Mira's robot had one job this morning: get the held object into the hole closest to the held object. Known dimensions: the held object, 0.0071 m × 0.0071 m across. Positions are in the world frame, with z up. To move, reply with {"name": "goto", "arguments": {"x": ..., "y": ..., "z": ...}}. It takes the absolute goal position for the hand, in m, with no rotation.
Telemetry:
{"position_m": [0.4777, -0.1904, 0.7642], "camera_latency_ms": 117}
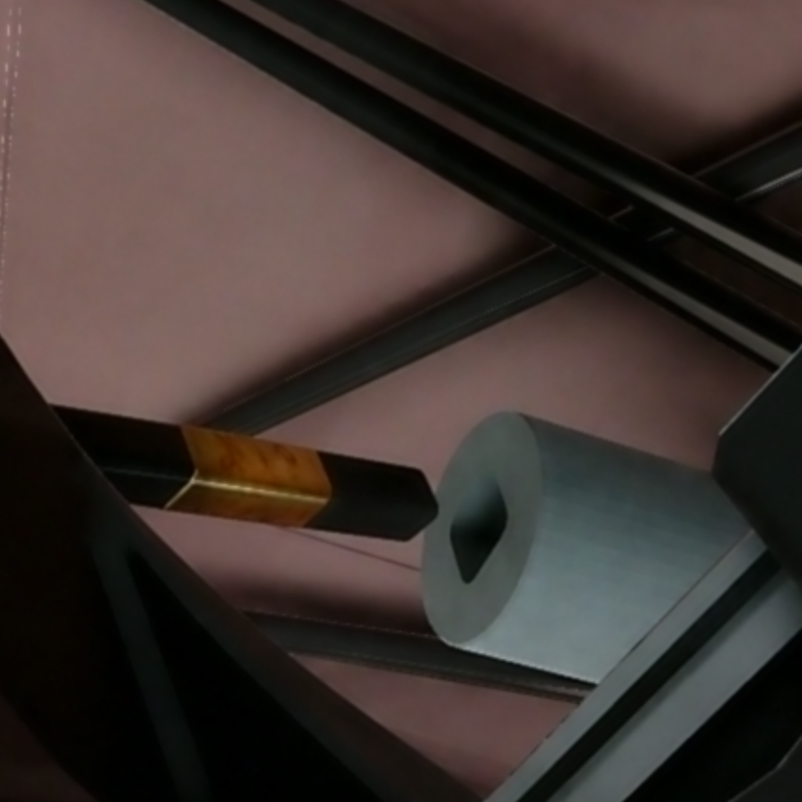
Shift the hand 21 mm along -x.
{"name": "goto", "arguments": {"x": 0.4567, "y": -0.1904, "z": 0.7642}}

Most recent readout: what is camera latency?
117 ms
